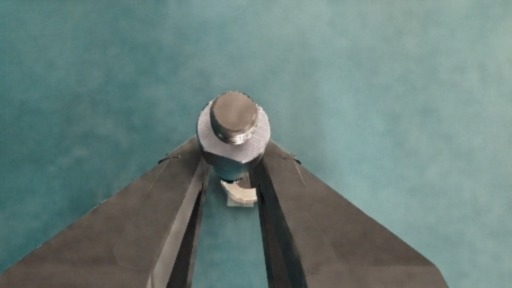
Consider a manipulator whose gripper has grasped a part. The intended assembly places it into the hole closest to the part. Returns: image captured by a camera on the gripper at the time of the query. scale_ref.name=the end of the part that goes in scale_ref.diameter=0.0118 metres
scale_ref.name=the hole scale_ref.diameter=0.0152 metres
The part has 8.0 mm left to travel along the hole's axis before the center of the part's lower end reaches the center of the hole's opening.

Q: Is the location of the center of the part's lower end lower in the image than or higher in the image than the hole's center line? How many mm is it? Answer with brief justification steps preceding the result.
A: Leading end at (231, 171), hole at (248, 172)
Gap along the axis ≈ 8.0 mm
Pushed straight in, it lands at (230, 176)
Its miss has a component of 4.1 px down in the image
Scale that way ≈ 2.15 px/mm
Offset = 4.1 / 2.15 = 1.9 mm
Answer: 1.9 mm lower
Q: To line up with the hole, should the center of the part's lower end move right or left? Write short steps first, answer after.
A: Leading end at (231, 171), hole at (248, 172)
Gap along the axis ≈ 8.0 mm
Pushed straight in, it lands at (230, 176)
Its miss has a component of 17.2 px left
Scale that way ≈ 2.21 px/mm
Offset = 17.2 / 2.21 = 7.8 mm
Answer: Right
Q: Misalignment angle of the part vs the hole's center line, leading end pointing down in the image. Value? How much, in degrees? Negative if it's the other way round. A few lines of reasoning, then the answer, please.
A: Leading end at (231, 171)
50 mm back along its center line: (233, 134)
If it were straight, that would be at (234, 128)
The difference has a component of 6.6 px down in the image
At about 3.28 px/mm, that's 6.6 / 3.28 = 2.0 mm
Its top leans asin(2.0 / 50) = 2° that way, so its leading end points up in the image
Answer: -2
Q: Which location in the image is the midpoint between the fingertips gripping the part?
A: (232, 142)
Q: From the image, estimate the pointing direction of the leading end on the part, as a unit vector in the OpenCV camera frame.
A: [-0.08, 0.29, 0.95]
